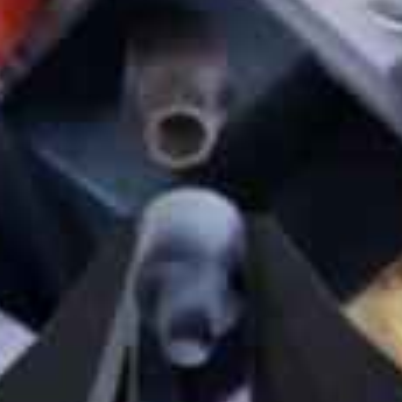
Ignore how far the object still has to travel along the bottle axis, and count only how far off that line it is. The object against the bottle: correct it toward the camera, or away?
toward the camera
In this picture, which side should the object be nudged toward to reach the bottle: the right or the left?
It should be nudged toward the left.
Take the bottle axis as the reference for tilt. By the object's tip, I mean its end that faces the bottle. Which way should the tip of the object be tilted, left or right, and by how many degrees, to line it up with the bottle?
Left, 4 degrees
